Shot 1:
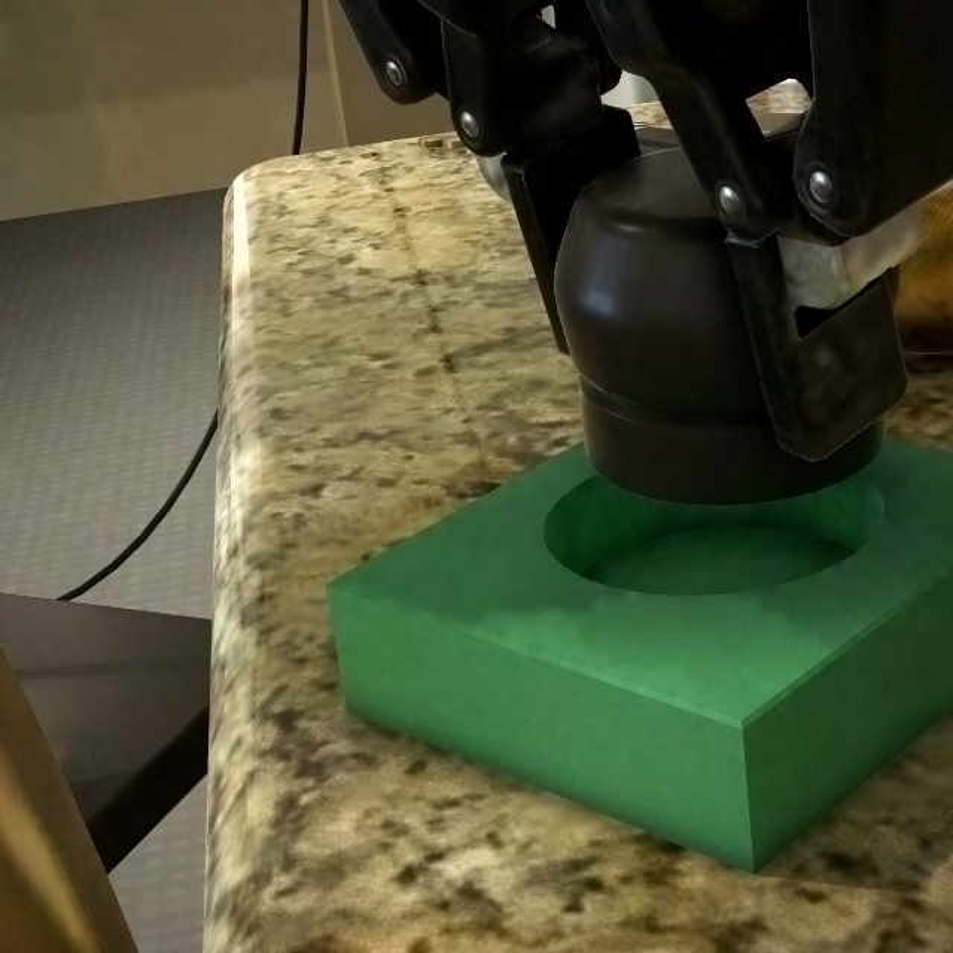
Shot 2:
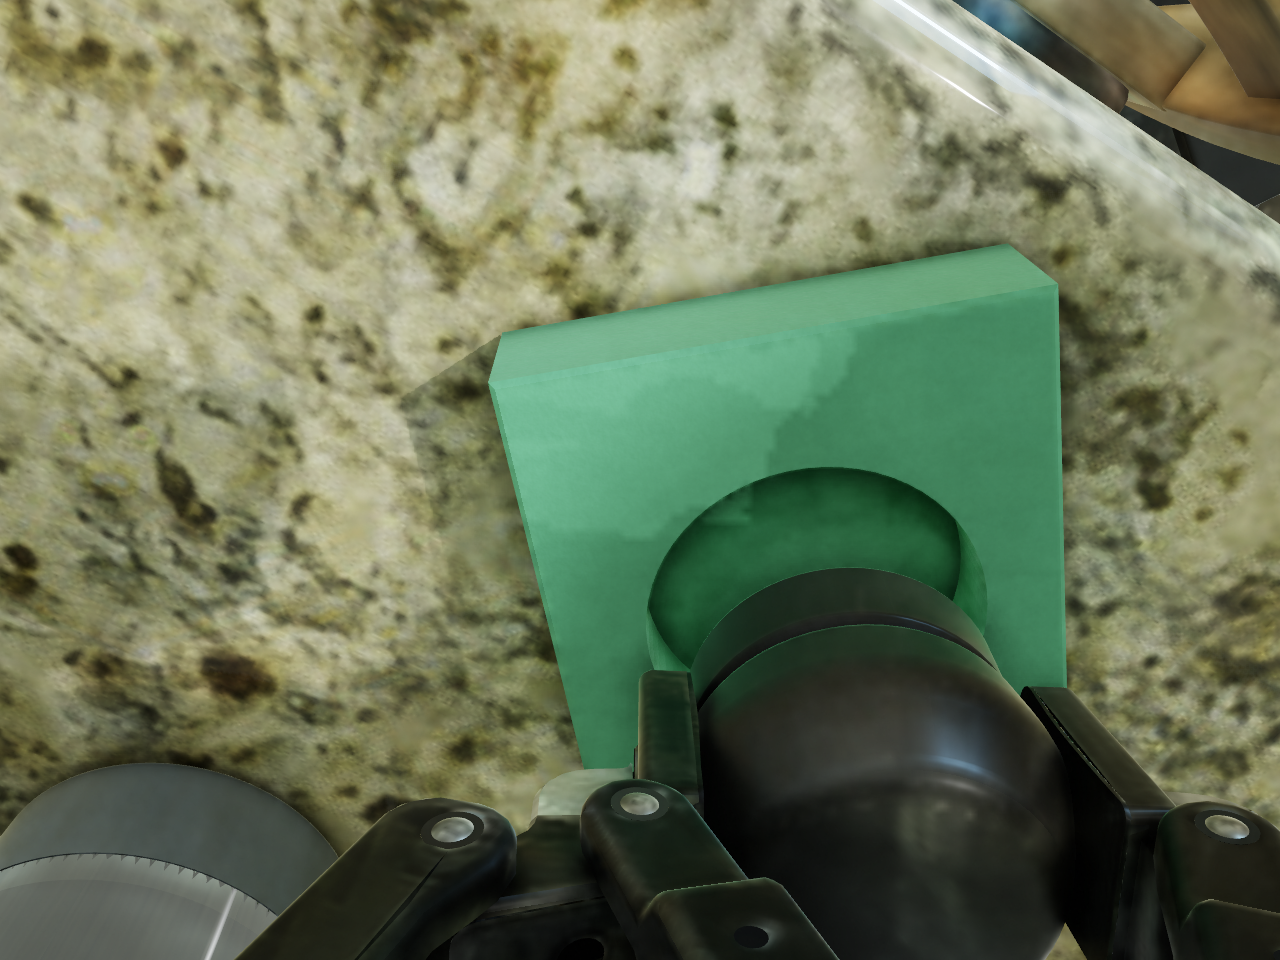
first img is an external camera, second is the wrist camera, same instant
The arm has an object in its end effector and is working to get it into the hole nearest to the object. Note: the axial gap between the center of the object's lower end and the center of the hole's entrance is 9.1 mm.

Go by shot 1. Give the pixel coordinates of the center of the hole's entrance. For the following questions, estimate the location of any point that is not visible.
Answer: [711, 514]
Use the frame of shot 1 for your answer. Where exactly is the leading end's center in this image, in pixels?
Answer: [734, 441]
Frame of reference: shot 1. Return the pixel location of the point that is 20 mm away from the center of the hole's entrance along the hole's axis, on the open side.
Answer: [701, 397]
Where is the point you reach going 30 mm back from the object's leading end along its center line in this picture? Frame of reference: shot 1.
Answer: [725, 262]
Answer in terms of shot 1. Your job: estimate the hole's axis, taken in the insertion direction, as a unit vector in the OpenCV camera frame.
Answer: [0.12, 0.91, 0.40]
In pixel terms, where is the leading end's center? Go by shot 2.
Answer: [839, 700]
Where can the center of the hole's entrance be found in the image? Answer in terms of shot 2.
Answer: [816, 623]
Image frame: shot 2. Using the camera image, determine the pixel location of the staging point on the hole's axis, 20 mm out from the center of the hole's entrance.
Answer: [839, 700]
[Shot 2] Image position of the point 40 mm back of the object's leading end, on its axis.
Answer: [886, 901]
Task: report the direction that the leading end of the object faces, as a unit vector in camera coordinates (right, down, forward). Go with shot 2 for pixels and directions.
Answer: [0.01, -0.43, 0.90]
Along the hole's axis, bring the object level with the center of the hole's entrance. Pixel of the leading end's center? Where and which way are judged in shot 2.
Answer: [829, 666]
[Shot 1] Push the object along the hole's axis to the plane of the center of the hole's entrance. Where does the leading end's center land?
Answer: [738, 493]
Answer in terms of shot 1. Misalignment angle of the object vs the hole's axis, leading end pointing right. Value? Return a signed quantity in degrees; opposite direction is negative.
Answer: -1
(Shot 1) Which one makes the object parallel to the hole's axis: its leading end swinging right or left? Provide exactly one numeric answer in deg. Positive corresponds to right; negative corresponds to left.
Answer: +1
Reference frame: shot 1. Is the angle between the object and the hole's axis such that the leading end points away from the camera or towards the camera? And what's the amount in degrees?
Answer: Away, 1°
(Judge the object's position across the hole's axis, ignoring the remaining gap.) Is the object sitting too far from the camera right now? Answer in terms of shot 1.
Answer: Yes
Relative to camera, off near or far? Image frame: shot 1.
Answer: Far
